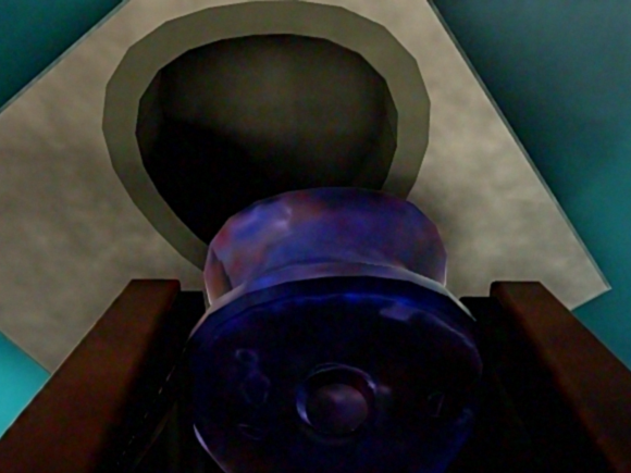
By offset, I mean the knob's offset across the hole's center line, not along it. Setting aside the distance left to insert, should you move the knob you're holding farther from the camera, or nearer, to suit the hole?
Nearer
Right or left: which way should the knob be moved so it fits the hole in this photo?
left
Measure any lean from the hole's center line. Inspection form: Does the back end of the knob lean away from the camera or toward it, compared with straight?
The back end leans 7° toward the camera.
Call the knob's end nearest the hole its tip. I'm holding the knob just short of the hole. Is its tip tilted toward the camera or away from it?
Away from the camera.
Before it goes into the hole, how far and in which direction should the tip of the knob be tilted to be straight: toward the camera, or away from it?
7° toward the camera
